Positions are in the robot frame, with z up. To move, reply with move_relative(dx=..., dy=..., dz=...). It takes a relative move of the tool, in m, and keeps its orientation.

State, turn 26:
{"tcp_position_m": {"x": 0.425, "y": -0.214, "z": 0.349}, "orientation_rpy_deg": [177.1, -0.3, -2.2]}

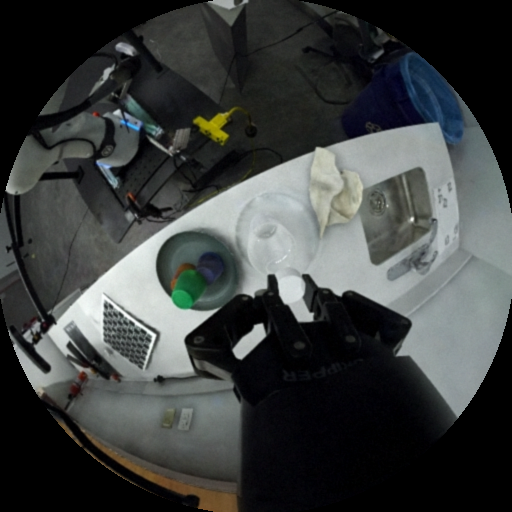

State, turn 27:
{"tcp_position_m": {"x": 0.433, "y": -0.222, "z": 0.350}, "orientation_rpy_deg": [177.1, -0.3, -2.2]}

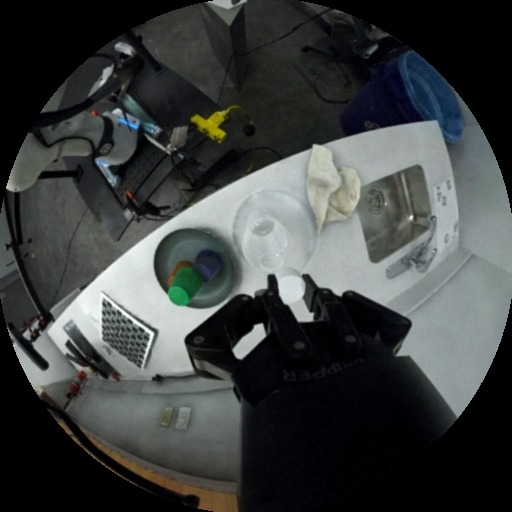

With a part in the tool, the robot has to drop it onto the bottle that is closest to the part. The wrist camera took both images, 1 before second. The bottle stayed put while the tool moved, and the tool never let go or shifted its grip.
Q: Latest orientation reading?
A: [177.1, -0.3, -2.2]
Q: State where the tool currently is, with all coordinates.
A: {"x": 0.433, "y": -0.222, "z": 0.350}
